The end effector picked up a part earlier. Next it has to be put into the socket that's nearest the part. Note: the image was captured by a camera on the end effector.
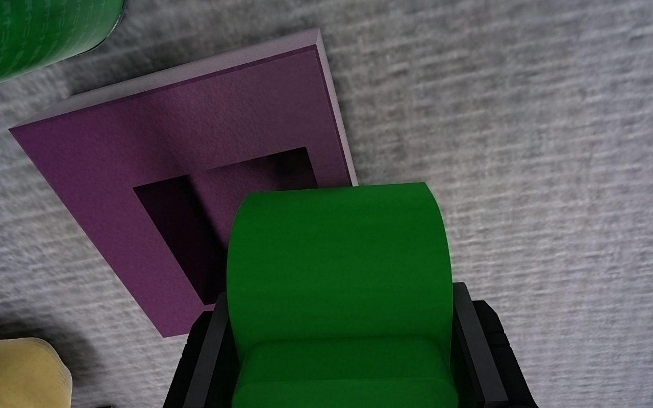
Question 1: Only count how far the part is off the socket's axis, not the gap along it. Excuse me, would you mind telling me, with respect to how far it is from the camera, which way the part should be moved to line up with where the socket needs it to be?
Nearer the camera
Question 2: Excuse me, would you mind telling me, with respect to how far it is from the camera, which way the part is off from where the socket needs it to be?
Too far from the camera
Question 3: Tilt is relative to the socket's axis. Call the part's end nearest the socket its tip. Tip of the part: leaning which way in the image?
Right
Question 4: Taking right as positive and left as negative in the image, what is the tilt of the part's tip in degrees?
2.9°
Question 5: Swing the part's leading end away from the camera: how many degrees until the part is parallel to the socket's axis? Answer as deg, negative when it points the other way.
-9.6
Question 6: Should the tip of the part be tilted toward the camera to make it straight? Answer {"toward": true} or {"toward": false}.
{"toward": true}
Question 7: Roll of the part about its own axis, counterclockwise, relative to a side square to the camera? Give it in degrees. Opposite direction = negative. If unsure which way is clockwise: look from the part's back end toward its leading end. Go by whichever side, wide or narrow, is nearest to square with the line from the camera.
+3.6
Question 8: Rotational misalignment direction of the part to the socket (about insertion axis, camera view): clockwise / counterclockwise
clockwise
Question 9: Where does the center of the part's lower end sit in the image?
(340, 261)
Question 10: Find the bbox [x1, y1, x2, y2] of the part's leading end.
[247, 181, 425, 327]
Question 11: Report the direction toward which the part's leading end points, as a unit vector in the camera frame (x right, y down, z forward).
[0.03, -0.39, 0.92]
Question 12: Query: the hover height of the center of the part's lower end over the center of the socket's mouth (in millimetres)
5.8
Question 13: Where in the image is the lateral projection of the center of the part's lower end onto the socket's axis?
(245, 246)
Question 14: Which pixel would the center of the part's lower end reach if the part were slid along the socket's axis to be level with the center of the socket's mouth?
(340, 251)
